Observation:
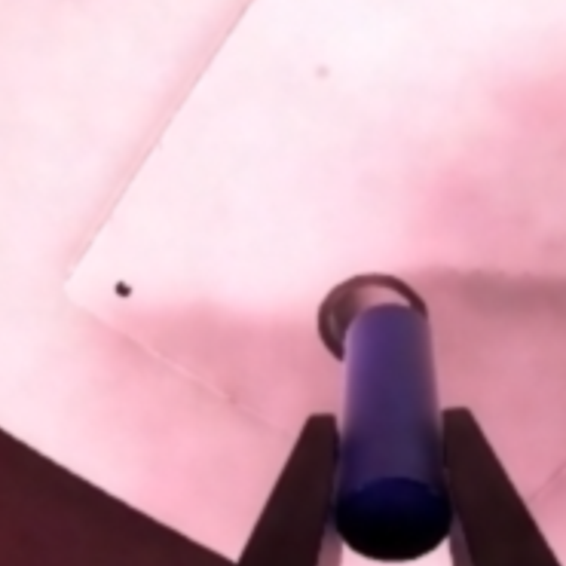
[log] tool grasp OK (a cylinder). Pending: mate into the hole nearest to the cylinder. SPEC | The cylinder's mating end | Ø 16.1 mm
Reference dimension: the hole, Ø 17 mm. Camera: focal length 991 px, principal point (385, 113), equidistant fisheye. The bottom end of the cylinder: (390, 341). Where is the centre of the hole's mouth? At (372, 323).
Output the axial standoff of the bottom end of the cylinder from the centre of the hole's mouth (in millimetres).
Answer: 17 mm
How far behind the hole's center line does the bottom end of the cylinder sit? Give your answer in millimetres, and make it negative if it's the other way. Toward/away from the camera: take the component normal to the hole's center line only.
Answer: -6
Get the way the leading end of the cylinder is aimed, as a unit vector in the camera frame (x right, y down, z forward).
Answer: [0.00, -0.30, 0.95]
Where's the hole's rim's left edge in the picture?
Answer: (329, 323)
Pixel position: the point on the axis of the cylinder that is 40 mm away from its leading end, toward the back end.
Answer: (391, 480)
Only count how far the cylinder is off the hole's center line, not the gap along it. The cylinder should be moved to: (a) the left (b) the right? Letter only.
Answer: a
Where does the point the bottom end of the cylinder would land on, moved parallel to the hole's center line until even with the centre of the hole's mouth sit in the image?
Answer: (390, 295)
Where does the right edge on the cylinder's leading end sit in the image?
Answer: (434, 341)
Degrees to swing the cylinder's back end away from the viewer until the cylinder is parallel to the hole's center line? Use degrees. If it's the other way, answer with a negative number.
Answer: 0.8
